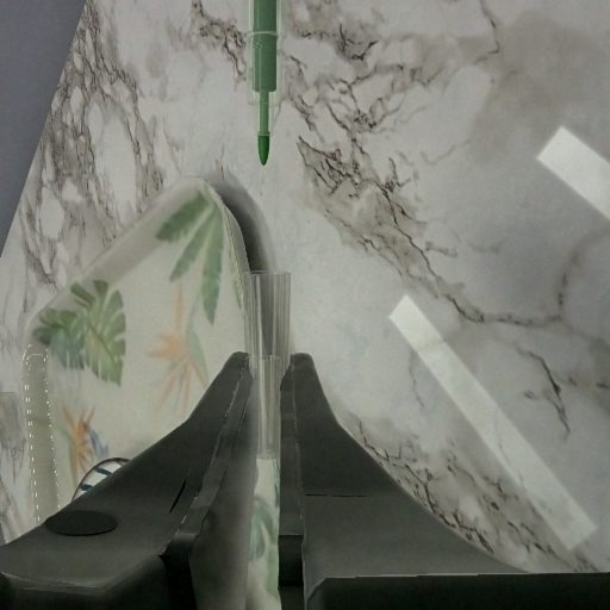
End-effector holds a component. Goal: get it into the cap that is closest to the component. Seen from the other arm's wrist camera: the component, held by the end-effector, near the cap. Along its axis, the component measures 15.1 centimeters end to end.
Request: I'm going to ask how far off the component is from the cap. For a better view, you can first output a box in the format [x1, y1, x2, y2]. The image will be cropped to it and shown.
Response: [100, 10, 430, 340]
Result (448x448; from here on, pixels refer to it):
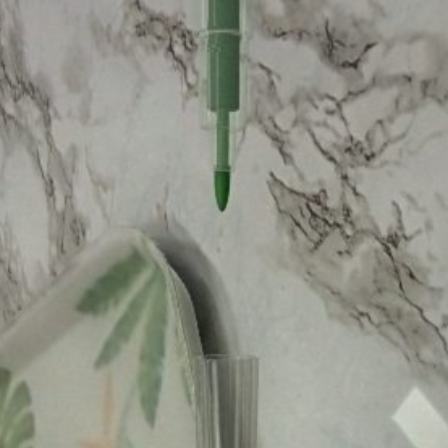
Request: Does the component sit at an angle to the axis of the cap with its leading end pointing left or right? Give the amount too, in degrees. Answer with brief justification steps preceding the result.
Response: Leading end at (221, 212)
30 mm back along its center line: (223, 16)
If it were straight, that would be at (221, 16)
The difference has a component of 2.2 px right
At about 6.41 px/mm, that's 2.2 / 6.41 = 0.3 mm
Its tail end leans asin(0.3 / 30) = 1° that way, so its leading end points left
Answer: 1 degree left
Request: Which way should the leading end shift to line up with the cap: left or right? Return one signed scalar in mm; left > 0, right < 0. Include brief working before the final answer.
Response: Leading end at (221, 212), cap at (226, 357)
Gap along the axis ≈ 23.2 mm
Pushed straight in, it lands at (222, 356)
Its miss has a component of 4.1 px left
Scale that way ≈ 6.17 px/mm
Offset = 4.1 / 6.17 = 0.7 mm
Answer: -0.7
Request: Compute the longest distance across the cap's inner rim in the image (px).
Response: 53
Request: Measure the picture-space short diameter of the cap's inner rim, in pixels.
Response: 5
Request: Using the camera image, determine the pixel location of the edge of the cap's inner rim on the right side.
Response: (252, 357)
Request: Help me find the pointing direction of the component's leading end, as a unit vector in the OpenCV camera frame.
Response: [-0.02, 0.99, 0.13]
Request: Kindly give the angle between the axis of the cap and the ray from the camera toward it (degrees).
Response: 85
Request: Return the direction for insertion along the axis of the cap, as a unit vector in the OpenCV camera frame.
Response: [-0.01, 0.99, 0.13]
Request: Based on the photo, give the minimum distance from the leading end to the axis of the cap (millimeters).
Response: 3.1
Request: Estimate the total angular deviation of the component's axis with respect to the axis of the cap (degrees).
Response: 1
